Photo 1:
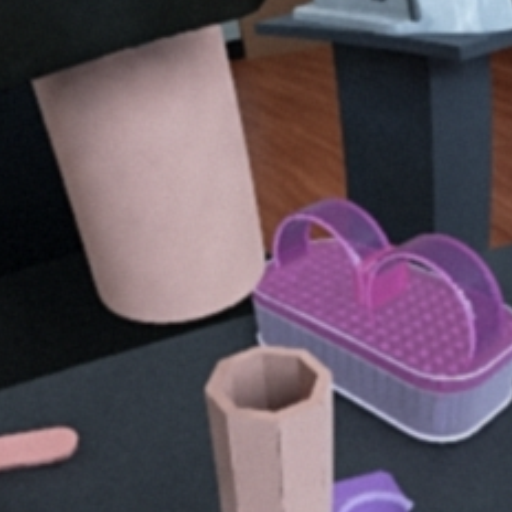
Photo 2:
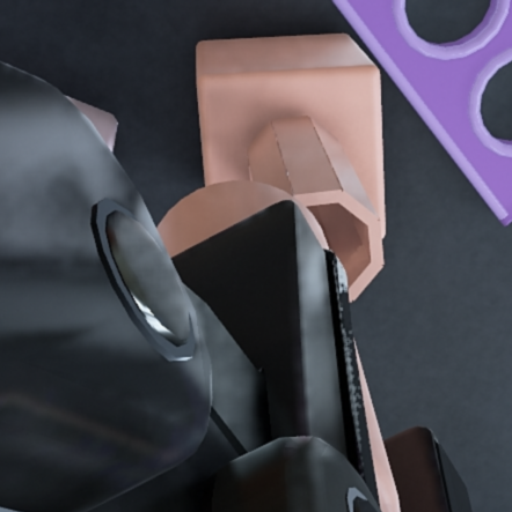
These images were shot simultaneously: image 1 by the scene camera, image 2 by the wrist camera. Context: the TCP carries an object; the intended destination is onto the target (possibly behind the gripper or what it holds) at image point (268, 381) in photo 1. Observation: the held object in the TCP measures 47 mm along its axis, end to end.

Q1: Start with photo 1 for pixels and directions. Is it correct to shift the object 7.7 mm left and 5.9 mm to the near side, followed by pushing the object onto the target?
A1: Not yet. That move goes the wrong way. Swing the object's tail end 6 degrees to the far side, pivoting on its leading end. Move the object 7.7 mm right and 5.9 mm to the near side. Then push it straight on.
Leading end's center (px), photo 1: [180, 270]
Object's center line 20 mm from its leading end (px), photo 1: [136, 94]
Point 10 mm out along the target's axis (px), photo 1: [260, 299]
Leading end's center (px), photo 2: [239, 266]
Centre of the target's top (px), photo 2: [323, 249]
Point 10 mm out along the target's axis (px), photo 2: [333, 277]
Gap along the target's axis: 11.3 mm
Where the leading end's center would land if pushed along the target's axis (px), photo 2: [235, 235]
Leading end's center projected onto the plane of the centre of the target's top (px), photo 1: [195, 358]
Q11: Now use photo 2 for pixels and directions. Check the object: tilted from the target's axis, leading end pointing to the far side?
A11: No
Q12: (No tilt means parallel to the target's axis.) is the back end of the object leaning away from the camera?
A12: yes
